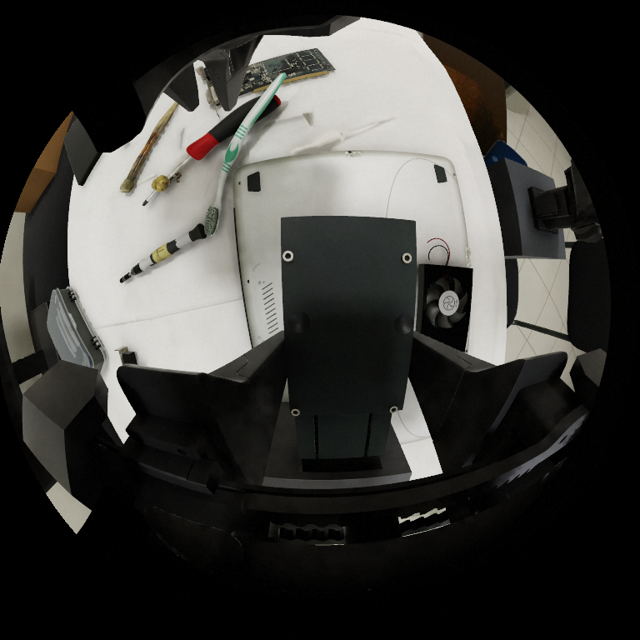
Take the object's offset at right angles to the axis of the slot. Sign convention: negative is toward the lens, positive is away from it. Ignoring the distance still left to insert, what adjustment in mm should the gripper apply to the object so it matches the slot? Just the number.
-1.6

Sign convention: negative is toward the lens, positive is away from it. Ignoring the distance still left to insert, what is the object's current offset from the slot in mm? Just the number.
1.6
